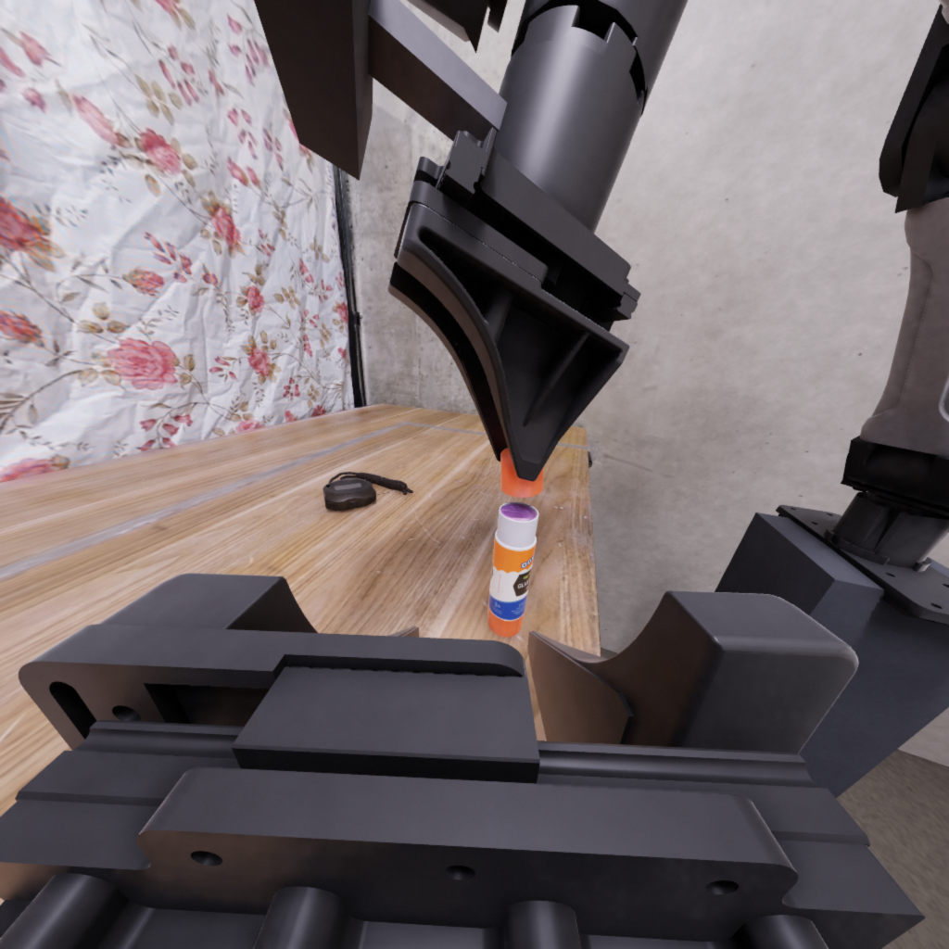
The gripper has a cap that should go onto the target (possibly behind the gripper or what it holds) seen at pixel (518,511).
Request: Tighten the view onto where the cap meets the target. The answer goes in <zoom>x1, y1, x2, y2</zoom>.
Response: <zoom>480, 450, 580, 550</zoom>
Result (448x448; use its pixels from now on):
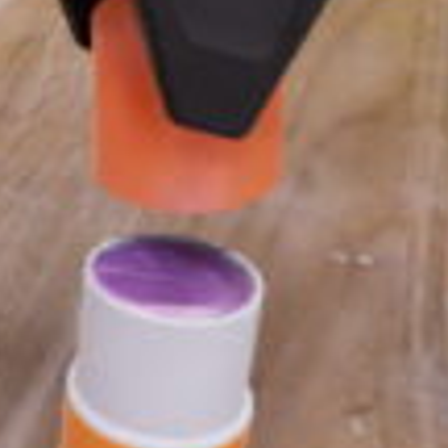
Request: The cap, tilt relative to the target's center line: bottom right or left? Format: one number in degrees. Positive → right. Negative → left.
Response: 5.9
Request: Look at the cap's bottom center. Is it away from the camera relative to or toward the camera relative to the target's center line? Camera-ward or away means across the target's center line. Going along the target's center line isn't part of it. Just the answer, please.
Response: away
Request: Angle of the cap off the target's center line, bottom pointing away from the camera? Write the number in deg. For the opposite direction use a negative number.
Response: 2.9
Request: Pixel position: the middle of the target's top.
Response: (173, 274)
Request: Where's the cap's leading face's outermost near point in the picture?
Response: (181, 214)
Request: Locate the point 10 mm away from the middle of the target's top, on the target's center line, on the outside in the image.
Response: (181, 209)
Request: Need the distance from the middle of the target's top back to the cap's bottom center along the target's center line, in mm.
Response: 9.8 mm
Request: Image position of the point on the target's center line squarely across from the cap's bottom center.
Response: (181, 210)
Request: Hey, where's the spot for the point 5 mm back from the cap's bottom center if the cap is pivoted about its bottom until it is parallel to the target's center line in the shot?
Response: (190, 136)
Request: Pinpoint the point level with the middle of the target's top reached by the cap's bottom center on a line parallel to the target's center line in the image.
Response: (178, 227)
